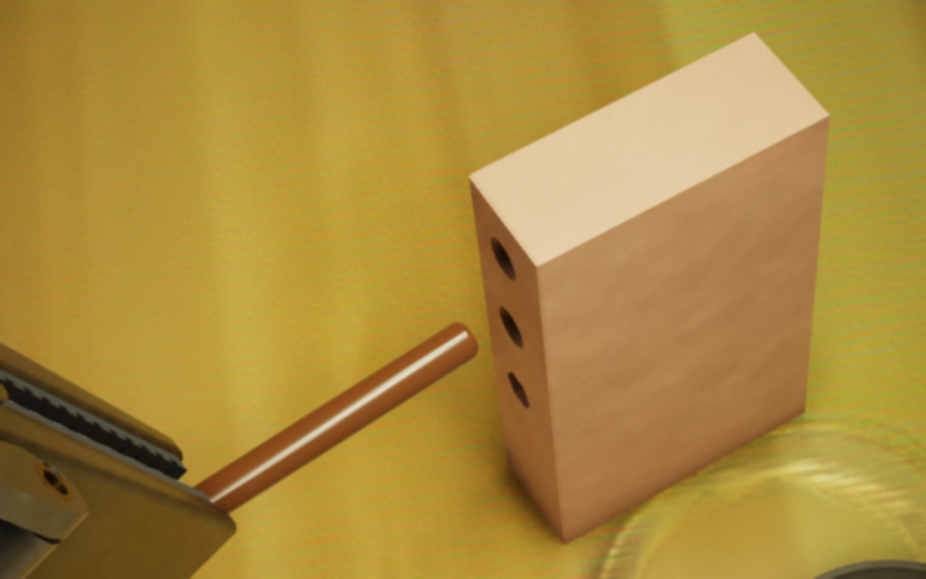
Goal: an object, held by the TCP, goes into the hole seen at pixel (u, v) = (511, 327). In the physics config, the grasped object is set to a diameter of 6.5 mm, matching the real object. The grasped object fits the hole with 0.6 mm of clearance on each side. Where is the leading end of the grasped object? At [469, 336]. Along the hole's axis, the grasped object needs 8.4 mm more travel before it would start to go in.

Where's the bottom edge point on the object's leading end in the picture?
[480, 354]
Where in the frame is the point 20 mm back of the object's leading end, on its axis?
[365, 402]
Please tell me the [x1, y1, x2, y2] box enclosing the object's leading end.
[456, 319, 481, 354]
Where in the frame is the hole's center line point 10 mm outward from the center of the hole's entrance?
[457, 355]
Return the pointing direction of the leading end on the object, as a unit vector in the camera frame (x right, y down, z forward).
[0.81, -0.51, 0.29]
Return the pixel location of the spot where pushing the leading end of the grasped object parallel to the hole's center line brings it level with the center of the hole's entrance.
[514, 313]
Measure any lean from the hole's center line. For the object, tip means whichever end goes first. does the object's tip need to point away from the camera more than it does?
no
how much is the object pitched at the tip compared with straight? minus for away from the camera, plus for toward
-4°
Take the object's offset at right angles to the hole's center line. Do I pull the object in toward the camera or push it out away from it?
Push it out away from the camera, 6.5 mm.
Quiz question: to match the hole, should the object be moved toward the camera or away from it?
Away from it
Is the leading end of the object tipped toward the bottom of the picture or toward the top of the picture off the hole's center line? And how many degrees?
5° up
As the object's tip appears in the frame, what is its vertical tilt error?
Tip tilted up
